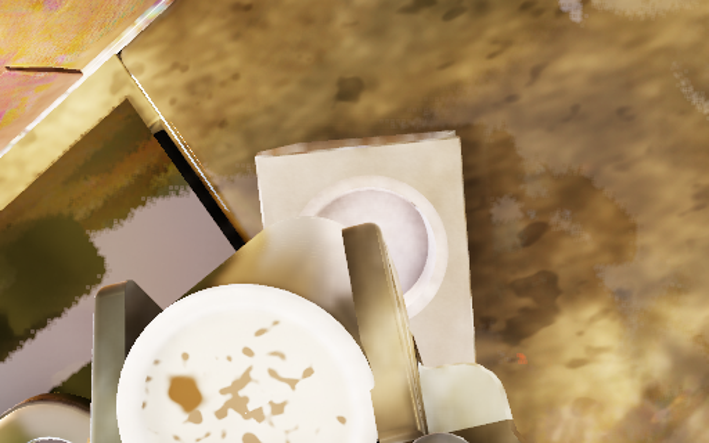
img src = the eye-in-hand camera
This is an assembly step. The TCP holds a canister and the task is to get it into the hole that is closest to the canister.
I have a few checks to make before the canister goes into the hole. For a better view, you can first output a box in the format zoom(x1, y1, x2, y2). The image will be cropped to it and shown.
zoom(150, 20, 570, 440)
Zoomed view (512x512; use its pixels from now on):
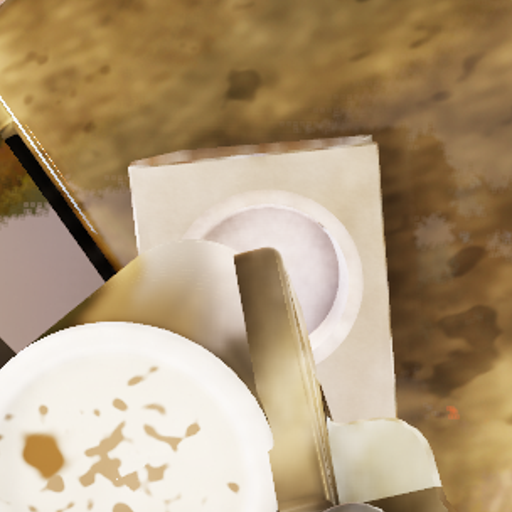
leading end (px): (193,327)
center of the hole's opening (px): (267,285)
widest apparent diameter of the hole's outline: 164 px
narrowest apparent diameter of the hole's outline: 159 px
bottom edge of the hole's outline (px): (266,365)
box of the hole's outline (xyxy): [184, 204, 348, 364]
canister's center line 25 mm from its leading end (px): (179,354)
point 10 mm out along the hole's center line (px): (271,293)
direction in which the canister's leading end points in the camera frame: [0.05, -0.12, 0.99]
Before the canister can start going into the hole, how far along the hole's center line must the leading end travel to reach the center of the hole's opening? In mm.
Can't tell exactly when looking along the axis: about 15 to 38 mm. A side view would help.
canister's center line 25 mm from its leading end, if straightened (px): (196,357)
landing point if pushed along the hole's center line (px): (191,305)
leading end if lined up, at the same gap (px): (278,305)
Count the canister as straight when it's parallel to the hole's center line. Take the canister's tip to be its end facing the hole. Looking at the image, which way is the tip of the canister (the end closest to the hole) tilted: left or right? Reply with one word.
right
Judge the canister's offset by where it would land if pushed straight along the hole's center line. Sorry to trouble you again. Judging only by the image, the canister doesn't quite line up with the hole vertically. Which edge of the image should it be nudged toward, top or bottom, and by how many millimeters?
Top, 4.6 mm
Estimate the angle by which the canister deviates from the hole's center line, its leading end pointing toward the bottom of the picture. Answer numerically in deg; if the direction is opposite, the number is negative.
2
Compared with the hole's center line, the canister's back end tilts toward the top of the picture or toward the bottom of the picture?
up
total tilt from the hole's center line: 8 degrees
